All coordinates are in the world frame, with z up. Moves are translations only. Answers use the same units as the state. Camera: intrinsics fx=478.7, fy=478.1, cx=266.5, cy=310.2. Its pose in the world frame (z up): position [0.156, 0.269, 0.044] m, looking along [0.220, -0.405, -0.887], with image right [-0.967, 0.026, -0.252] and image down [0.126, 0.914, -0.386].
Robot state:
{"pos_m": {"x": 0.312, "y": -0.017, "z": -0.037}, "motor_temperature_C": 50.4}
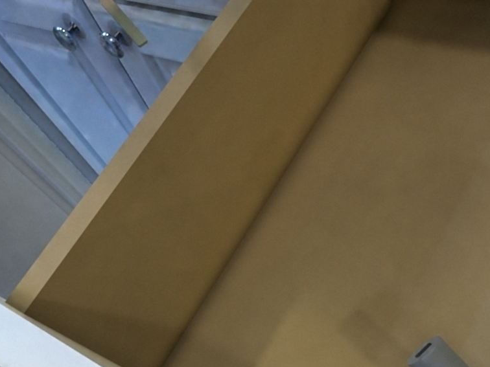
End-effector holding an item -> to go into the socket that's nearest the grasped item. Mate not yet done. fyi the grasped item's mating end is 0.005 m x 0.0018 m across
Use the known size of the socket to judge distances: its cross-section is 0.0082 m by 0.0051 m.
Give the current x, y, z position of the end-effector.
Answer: {"x": 0.312, "y": -0.017, "z": -0.037}
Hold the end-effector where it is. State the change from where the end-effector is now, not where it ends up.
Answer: {"x": 0.000, "y": 0.000, "z": 0.000}
